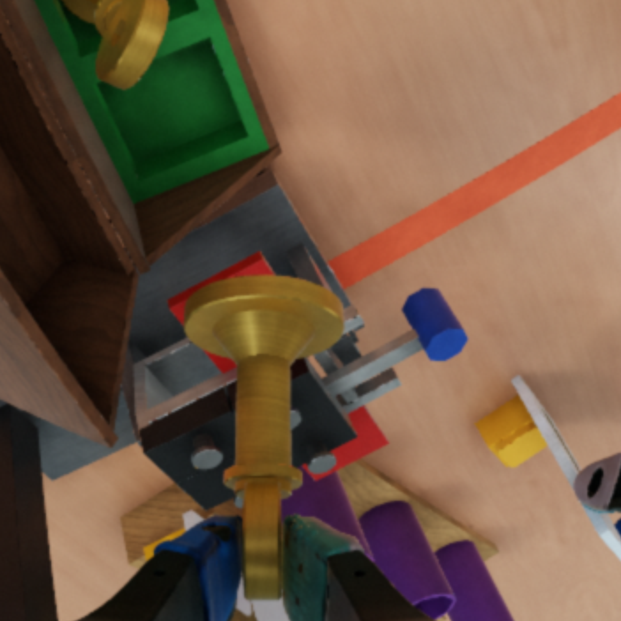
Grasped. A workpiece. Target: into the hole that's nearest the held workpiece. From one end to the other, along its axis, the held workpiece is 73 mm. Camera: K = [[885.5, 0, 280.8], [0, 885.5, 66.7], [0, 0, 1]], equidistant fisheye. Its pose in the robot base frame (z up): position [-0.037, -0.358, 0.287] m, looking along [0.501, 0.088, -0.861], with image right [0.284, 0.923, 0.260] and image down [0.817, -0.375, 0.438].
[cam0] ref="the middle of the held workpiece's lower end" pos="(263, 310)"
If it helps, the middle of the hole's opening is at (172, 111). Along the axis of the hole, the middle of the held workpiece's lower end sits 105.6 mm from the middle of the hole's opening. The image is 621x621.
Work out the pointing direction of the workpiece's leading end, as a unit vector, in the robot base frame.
[-0.28, 0.33, -0.90]

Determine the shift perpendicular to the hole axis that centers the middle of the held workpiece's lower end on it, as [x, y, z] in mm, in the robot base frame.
[-2.2, -5.8, 0.0]

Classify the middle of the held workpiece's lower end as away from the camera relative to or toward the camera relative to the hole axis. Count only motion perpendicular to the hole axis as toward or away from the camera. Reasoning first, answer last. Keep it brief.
Leading end at (263, 310), hole at (172, 111)
Gap along the axis ≈ 105.6 mm
Pushed straight in, it lands at (190, 110)
Its miss has a component of 4.5 px away from the camera
Scale that way ≈ 2.47 px/mm
Offset = 4.5 / 2.47 = 1.8 mm
Answer: Away

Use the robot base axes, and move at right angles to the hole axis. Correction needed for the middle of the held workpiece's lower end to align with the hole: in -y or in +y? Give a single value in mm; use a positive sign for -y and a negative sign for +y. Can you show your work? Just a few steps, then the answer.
Move right ≈ -5.9 mm, along [0.07, 1.00, 0.00]
Move away from the camera ≈ -1.8 mm, along [1.00, -0.07, 0.00]
y: -5.9 × 1.0 + -1.8 × -0.07 = -5.8 mm
Answer: 5.8

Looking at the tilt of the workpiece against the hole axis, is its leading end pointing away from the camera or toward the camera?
Toward

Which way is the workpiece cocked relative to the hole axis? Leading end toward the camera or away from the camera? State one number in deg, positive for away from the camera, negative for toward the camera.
-19

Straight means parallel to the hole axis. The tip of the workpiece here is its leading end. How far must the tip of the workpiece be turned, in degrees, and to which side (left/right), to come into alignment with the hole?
18 degrees, left

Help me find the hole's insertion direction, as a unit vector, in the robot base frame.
[0.00, 0.00, -1.00]

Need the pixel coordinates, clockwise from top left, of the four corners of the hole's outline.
(91, 84), (210, 36), (249, 136), (138, 181)

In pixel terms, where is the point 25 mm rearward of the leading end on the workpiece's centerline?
(263, 403)

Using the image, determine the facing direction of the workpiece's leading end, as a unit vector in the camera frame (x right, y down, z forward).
[0.00, -0.75, 0.66]

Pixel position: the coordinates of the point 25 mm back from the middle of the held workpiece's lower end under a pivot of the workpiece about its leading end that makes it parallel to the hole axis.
(290, 380)

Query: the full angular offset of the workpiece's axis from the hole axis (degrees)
26
